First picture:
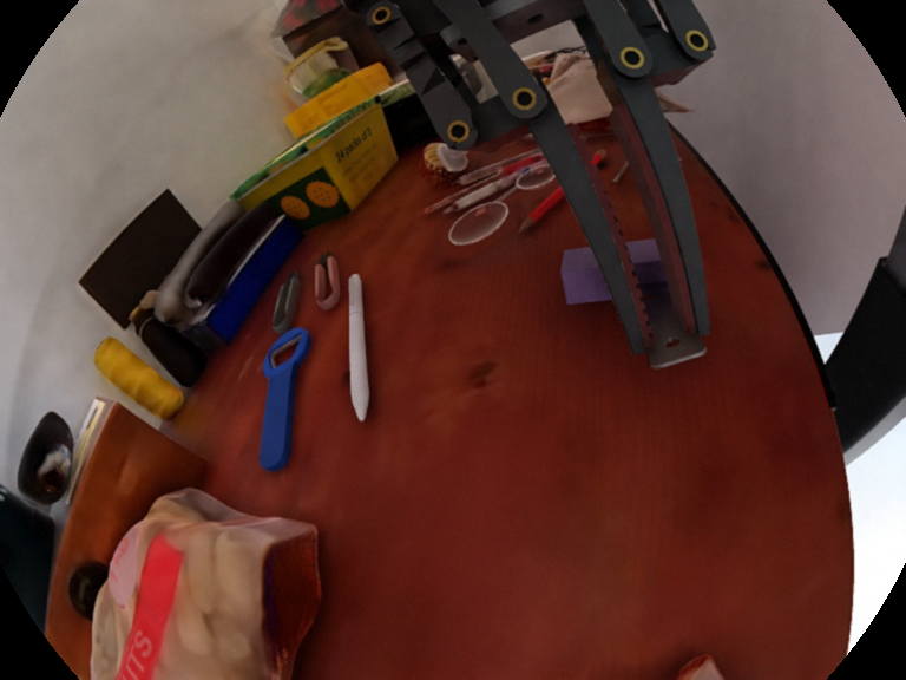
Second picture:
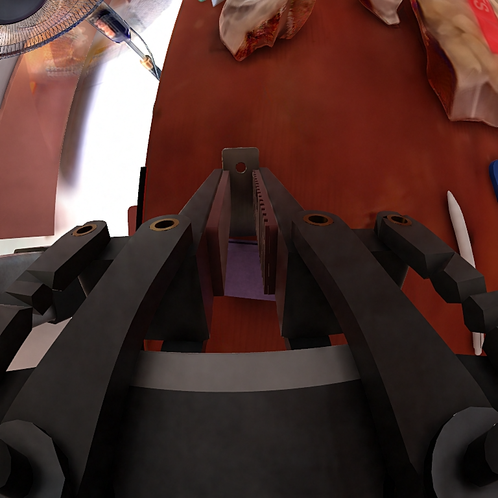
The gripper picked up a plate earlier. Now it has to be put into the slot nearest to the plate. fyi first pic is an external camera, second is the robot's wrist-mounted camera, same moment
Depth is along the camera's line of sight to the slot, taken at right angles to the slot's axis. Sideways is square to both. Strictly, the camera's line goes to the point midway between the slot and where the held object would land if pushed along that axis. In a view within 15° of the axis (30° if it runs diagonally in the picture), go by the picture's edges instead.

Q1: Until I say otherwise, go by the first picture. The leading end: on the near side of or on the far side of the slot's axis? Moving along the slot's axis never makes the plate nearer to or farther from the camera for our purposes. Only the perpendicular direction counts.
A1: far side

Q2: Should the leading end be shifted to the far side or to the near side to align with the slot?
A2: near side
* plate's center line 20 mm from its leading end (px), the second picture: (242, 201)
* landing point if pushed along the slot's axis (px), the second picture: (243, 239)
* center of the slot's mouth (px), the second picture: (244, 243)
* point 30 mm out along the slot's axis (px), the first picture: (659, 323)
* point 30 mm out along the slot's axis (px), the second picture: (245, 187)
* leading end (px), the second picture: (243, 236)
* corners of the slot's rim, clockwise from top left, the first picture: (623, 285), (669, 280), (669, 286), (624, 291)

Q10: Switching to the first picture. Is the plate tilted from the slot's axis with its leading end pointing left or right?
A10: left

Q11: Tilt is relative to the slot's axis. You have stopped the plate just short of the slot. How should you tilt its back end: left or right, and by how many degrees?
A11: Left, 3°
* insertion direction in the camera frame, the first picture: [0.33, -0.54, 0.77]
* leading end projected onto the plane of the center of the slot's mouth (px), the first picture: (650, 296)

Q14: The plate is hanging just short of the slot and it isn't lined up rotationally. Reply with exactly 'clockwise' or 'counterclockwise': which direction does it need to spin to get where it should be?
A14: clockwise

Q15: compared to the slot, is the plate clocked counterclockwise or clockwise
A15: counterclockwise
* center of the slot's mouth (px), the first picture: (646, 286)
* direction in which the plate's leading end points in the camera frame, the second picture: [0.03, 0.87, 0.49]
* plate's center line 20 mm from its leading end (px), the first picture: (661, 319)

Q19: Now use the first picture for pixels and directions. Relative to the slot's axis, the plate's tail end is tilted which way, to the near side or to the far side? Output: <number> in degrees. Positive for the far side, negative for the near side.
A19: -4

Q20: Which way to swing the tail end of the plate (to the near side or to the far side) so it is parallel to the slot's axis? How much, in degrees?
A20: far side, 4 degrees
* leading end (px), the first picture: (651, 298)

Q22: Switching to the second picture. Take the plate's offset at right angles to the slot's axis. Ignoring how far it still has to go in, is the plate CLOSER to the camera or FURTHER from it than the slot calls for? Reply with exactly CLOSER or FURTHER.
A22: FURTHER

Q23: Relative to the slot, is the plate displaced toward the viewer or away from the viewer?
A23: Away from the viewer
